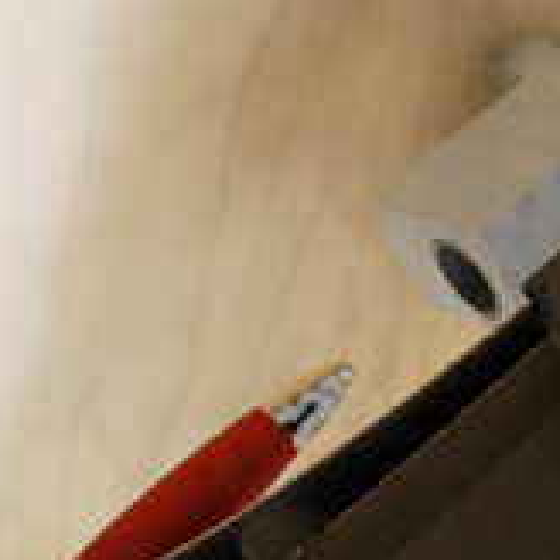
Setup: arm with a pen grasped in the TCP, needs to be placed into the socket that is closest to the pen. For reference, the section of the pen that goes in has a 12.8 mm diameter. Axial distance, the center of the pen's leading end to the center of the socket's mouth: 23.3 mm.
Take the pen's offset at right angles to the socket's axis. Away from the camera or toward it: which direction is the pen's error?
Away from the camera.
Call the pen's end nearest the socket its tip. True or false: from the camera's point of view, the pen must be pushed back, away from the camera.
False
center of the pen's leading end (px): (348, 365)
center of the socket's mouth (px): (466, 280)
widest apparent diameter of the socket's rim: 84 px
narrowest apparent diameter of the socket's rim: 30 px
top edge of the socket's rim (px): (439, 247)
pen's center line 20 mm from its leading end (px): (255, 449)
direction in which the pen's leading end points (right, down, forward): [0.75, -0.65, 0.14]
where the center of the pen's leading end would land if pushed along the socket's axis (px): (454, 277)
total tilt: 3°
